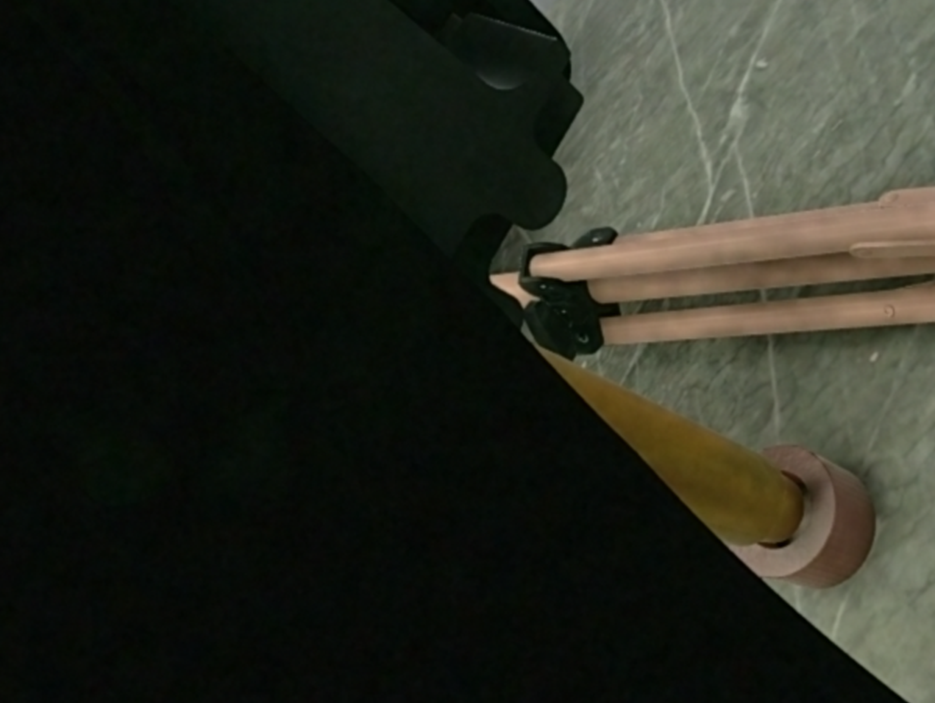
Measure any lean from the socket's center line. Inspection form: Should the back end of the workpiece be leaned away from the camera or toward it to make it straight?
The back end should be leaned 3° away from the camera.
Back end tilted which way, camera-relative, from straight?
Toward the camera.
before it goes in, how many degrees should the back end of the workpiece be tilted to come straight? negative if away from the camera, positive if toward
-3°
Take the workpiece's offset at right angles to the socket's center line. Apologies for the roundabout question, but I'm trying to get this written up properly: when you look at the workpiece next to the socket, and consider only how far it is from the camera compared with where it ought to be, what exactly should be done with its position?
Move it farther from the camera
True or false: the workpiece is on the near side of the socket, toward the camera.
True
